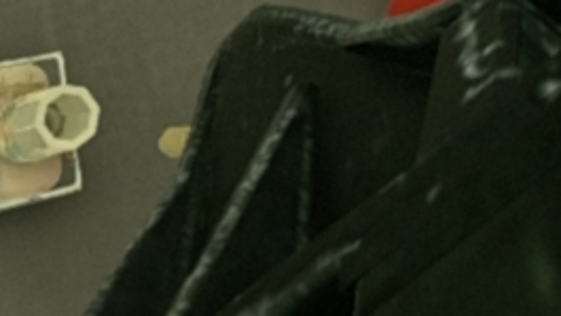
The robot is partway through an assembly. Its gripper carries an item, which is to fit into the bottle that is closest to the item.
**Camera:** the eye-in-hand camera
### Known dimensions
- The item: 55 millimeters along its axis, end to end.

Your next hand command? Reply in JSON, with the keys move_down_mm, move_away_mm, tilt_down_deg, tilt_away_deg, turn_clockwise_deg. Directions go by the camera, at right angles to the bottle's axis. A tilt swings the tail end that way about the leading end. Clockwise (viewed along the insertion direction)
{"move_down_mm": -8.2, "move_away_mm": -7.2, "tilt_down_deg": 0, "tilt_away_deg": -7, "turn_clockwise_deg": 0}
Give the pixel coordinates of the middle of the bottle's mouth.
(67, 117)
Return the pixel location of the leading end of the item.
(164, 144)
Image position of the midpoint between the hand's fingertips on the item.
(350, 41)
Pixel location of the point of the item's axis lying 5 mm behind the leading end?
(178, 141)
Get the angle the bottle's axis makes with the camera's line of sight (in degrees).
17
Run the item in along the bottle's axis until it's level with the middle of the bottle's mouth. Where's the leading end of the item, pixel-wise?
(116, 154)
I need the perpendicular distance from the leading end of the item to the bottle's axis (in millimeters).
10.9
